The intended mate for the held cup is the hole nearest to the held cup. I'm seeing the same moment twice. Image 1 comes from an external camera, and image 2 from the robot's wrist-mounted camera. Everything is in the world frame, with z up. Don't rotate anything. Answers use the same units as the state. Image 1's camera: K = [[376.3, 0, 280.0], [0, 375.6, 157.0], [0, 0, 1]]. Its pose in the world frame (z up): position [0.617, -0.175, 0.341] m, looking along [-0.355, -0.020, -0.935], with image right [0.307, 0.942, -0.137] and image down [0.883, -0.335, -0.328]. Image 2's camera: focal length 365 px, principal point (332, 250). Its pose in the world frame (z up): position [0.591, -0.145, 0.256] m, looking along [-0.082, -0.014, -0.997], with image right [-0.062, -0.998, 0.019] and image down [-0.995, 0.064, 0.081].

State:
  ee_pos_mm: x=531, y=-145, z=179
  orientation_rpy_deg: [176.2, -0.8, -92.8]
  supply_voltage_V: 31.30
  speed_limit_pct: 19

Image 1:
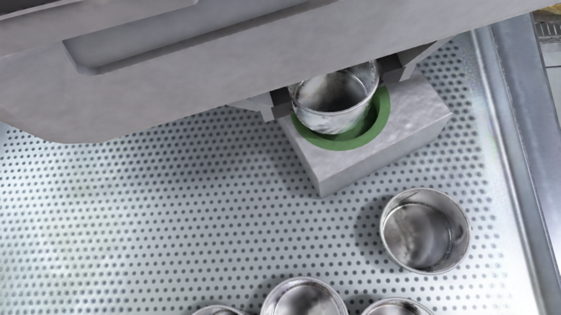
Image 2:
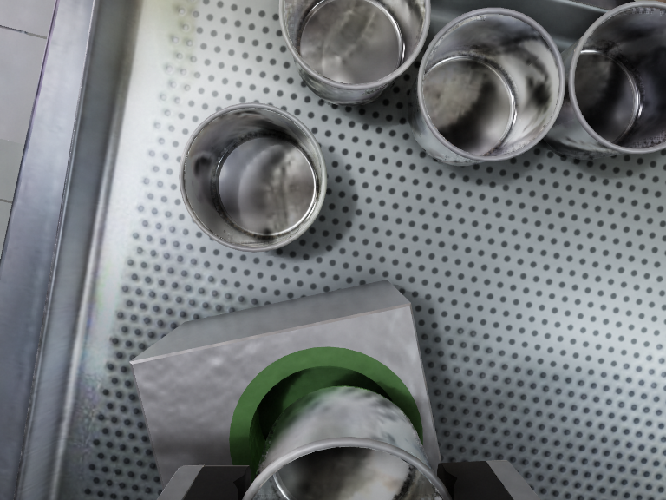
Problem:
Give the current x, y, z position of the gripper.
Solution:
x=531, y=-145, z=179
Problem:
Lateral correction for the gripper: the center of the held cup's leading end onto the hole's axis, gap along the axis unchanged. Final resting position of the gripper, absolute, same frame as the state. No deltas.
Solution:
x=531, y=-141, z=179
